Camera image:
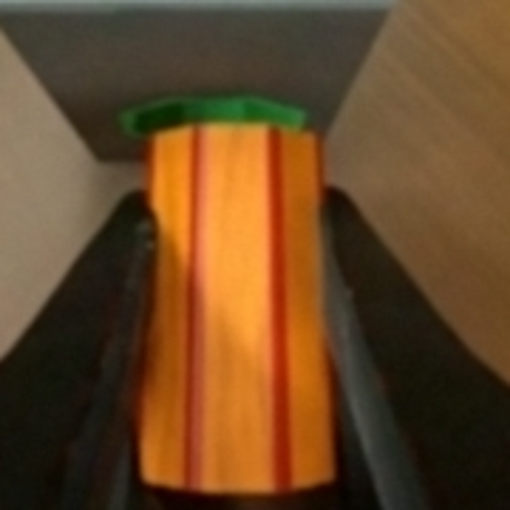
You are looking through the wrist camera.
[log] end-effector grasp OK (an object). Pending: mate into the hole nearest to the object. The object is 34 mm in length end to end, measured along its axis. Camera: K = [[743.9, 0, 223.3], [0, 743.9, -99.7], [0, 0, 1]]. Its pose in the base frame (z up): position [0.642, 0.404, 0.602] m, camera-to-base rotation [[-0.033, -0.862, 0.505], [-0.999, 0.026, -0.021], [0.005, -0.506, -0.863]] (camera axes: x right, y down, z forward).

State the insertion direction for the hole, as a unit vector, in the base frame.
[1.00, -0.02, 0.00]
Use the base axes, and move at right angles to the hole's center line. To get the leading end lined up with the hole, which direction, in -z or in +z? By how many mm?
-z, 11 mm
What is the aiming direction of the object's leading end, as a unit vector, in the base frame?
[1.00, -0.04, 0.04]
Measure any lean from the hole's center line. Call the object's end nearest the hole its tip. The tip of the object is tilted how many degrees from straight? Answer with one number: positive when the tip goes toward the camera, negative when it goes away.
+2°
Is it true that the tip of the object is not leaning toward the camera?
No
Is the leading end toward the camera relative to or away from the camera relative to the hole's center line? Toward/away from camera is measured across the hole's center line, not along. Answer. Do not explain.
Toward
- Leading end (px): [235, 141]
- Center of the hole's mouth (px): [212, 123]
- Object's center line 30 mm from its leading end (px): [236, 425]
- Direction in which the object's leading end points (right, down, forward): [0.00, -0.88, 0.47]
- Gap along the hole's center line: 5 mm
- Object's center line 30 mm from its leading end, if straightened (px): [239, 426]
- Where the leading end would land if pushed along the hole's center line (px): [234, 103]
